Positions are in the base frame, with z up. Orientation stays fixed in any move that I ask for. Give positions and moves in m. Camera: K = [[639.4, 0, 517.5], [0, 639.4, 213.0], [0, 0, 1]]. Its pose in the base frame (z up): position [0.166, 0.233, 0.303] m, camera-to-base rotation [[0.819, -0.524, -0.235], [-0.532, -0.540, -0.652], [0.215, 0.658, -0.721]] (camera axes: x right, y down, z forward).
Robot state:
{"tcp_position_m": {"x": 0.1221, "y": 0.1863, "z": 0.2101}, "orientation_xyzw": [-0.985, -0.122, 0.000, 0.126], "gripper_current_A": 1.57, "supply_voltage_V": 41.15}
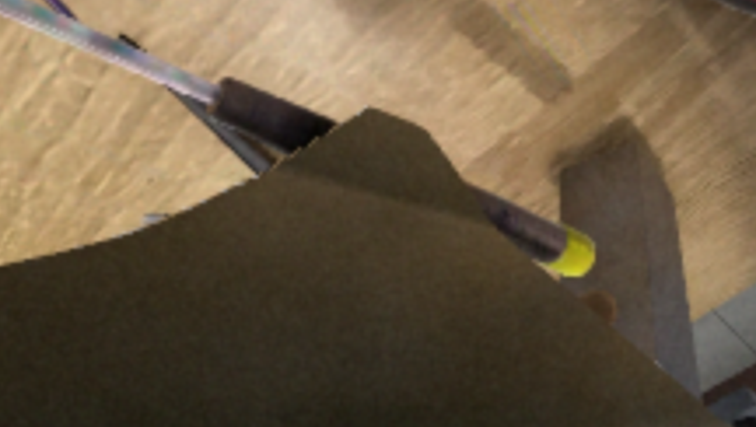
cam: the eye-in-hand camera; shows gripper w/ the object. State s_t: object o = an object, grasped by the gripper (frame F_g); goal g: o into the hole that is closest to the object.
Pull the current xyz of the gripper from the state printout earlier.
{"x": 0.1221, "y": 0.1863, "z": 0.2101}

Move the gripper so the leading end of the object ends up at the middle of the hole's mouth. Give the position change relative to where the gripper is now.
{"x": -0.0076, "y": -0.0180, "z": 0.0024}
